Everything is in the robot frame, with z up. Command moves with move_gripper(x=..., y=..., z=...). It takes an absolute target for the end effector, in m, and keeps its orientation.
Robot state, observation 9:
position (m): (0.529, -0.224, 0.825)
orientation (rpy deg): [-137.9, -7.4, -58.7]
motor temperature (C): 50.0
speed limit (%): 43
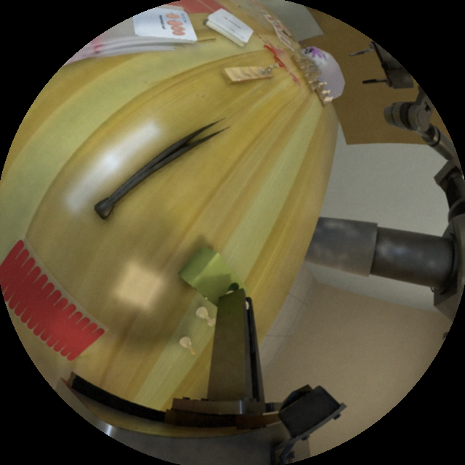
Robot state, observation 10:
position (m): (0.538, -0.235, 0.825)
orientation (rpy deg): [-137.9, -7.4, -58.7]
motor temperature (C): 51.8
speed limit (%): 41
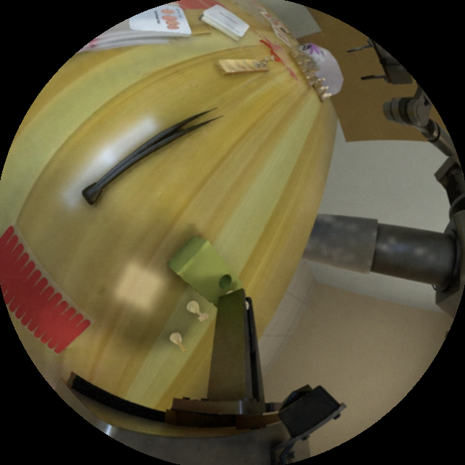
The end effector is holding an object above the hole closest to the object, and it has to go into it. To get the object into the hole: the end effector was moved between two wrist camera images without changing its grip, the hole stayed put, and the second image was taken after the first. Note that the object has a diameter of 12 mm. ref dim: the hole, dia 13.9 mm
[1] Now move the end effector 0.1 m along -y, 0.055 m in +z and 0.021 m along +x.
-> move_gripper(x=0.559, y=-0.335, z=0.880)
